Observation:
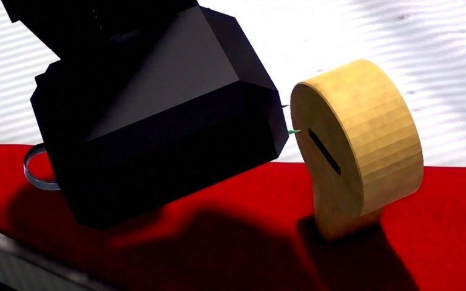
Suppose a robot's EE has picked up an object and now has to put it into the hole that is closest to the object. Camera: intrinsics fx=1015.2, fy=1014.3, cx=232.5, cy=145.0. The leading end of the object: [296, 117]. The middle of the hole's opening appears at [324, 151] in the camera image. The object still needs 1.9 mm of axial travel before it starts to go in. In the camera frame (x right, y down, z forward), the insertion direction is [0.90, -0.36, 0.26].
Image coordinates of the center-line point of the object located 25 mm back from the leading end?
[237, 129]
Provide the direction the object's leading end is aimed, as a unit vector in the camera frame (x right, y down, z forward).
[0.94, -0.19, 0.29]
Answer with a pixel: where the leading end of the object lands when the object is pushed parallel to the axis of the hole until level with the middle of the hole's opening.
[300, 115]
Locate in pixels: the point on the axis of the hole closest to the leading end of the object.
[320, 153]
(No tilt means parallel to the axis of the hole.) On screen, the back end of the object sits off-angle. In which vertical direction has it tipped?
Up
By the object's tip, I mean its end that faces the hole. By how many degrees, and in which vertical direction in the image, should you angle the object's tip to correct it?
10° up
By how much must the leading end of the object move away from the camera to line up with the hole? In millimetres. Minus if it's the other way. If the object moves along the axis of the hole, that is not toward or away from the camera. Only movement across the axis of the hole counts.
-9.5
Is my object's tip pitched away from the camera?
Yes.
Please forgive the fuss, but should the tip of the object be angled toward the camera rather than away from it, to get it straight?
Yes
